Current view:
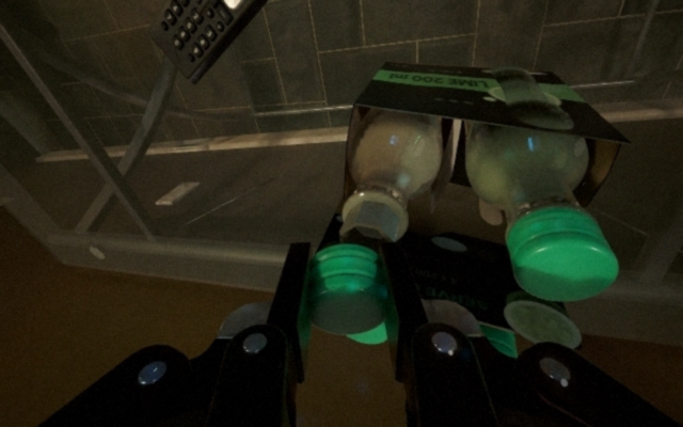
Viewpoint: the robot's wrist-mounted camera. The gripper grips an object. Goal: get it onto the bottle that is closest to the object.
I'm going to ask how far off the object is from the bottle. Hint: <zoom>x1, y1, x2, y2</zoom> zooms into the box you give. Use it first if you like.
<zoom>280, 200, 420, 340</zoom>
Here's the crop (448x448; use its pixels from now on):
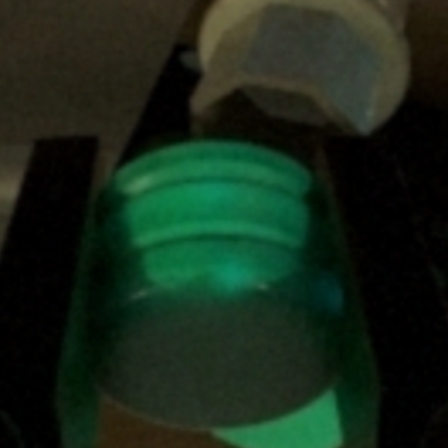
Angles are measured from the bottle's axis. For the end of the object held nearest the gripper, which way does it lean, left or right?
right
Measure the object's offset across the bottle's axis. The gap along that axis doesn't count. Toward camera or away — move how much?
3.2 mm toward the camera.
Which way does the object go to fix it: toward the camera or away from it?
Toward the camera, 3.2 mm.
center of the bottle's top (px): (273, 144)
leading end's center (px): (212, 223)
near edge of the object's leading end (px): (238, 138)
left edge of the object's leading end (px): (90, 206)
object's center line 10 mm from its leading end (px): (212, 303)
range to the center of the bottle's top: 10.7 cm
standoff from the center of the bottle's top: 10.9 mm
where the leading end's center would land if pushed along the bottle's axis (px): (237, 152)
